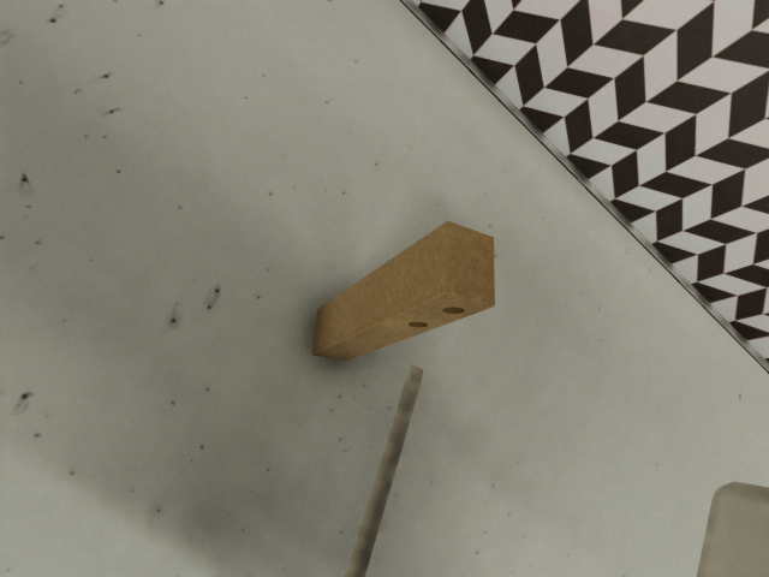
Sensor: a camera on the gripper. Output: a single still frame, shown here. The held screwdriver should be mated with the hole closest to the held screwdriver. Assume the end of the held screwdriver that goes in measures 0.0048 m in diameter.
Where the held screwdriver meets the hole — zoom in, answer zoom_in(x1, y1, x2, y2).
zoom_in(330, 310, 530, 510)
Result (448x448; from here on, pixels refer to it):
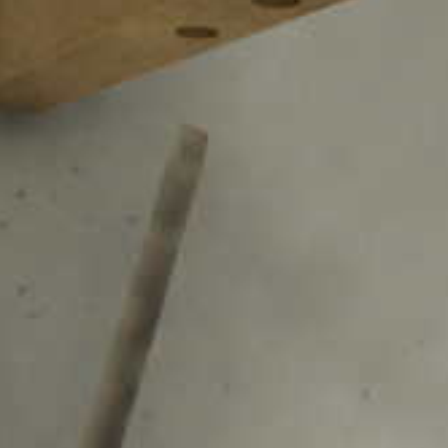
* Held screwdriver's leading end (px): (195, 127)
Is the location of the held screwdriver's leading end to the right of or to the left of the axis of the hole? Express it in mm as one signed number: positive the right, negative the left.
0.4
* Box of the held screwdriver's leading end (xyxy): [179, 120, 211, 135]
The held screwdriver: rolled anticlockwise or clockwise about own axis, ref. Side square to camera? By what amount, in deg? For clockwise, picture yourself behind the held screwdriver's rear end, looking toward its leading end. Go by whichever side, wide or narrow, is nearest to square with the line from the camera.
Can't tell exactly from this view: probably between 55.0° clockwise and 20.0° clockwise. I'd look again from closer, or from another side.
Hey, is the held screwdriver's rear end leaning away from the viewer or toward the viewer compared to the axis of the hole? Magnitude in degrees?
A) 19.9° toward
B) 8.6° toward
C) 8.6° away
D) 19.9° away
B
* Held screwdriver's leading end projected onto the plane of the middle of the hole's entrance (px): (199, 33)
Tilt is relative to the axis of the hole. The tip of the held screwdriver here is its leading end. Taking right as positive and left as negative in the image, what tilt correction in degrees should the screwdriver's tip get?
-13.5°
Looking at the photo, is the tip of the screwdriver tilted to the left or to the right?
To the right.
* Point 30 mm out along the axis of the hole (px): (186, 261)
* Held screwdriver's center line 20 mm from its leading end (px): (151, 275)
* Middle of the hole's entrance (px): (196, 32)
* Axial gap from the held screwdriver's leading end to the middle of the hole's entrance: 13.0 mm
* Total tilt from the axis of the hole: 16.0°
